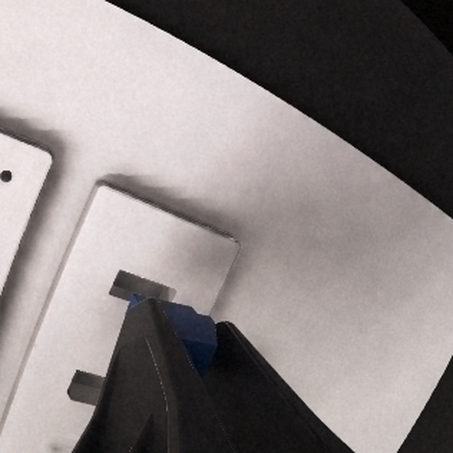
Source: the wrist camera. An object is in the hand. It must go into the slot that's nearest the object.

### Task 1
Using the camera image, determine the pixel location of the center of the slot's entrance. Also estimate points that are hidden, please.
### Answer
(144, 292)

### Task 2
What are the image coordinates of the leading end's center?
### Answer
(159, 310)

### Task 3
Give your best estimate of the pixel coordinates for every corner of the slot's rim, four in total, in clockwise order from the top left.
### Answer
(119, 269), (178, 289), (167, 313), (108, 294)

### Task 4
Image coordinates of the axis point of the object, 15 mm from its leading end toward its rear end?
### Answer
(176, 336)

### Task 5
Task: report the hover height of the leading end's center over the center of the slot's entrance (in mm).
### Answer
18

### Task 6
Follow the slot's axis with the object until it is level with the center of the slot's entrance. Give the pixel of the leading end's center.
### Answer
(142, 287)

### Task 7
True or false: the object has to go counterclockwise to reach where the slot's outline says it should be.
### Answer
False.

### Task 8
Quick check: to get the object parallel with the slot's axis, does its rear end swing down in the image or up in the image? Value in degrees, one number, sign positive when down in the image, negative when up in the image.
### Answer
-2.3

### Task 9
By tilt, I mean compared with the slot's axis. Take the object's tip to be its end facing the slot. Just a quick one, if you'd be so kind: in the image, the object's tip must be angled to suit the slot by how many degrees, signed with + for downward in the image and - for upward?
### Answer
+2.3°

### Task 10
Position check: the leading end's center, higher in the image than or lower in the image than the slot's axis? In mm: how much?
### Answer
2 mm higher

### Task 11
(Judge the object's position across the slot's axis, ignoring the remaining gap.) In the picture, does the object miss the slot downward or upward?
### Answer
It misses upward in the picture.

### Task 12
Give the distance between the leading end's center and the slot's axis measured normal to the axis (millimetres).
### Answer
2
